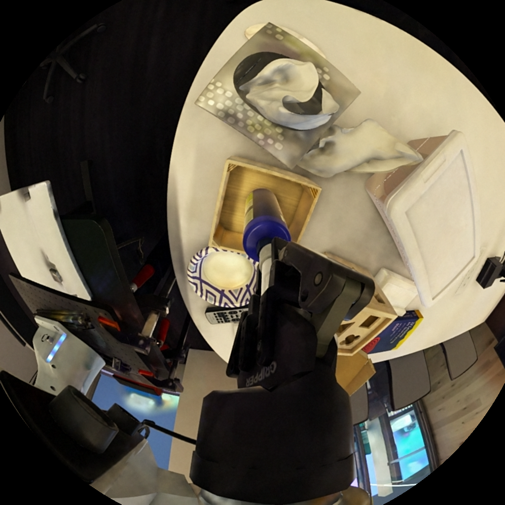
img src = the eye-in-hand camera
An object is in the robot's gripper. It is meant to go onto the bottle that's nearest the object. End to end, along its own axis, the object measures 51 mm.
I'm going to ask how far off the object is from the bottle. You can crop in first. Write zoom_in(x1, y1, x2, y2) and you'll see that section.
zoom_in(220, 210, 320, 310)
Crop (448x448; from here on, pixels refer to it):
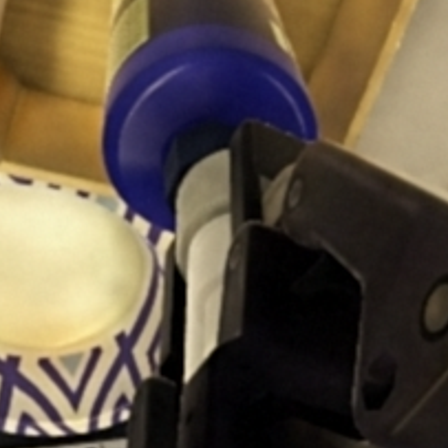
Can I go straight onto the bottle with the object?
No. Swing the object's rear end 4° to the right and 3° toward the viewer, pivoting on its leading end. Move the object 5.2 mm to the left. Then guide it straight on.
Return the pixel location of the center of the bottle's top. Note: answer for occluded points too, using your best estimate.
[217, 196]
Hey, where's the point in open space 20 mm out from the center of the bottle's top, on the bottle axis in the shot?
[225, 253]
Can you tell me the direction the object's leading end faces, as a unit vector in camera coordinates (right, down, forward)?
[0.06, -0.59, 0.80]
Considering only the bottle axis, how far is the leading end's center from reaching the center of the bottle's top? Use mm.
3.5 mm
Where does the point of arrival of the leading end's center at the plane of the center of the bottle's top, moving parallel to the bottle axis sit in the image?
[242, 193]
